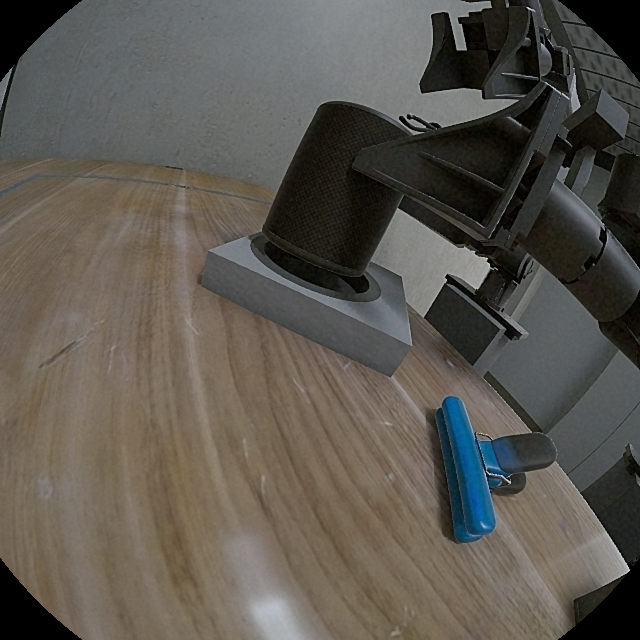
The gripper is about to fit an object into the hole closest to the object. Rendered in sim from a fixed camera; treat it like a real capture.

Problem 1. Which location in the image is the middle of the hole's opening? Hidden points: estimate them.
[318, 263]

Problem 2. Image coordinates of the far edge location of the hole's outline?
[323, 249]

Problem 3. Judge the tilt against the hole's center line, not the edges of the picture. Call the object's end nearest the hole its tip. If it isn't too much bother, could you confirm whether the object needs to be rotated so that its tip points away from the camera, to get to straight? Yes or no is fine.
Yes

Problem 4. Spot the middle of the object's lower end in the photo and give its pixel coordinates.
[312, 252]

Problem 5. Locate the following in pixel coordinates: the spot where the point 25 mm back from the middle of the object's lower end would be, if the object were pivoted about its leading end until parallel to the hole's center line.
[325, 221]

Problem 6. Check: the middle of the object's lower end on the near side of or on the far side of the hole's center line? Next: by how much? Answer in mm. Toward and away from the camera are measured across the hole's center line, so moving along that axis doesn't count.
Unclear from this view: probably between 5.0 mm to the near side and 6.0 mm to the far side. A closer look or another angle would help.

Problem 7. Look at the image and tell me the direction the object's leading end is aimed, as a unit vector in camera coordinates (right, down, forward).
[-0.41, 0.83, 0.38]

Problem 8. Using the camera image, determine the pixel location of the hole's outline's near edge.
[311, 283]

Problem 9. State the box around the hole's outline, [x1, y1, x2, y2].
[263, 239, 369, 293]

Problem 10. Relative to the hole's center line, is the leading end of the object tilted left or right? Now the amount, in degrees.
2° left

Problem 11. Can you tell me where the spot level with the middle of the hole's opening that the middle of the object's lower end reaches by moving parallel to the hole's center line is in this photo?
[310, 258]

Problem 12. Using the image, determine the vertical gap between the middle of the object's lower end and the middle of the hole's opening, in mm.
4.8

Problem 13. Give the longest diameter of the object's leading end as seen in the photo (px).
108

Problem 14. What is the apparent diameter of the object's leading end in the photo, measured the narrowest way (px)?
19

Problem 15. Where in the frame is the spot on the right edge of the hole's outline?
[369, 284]
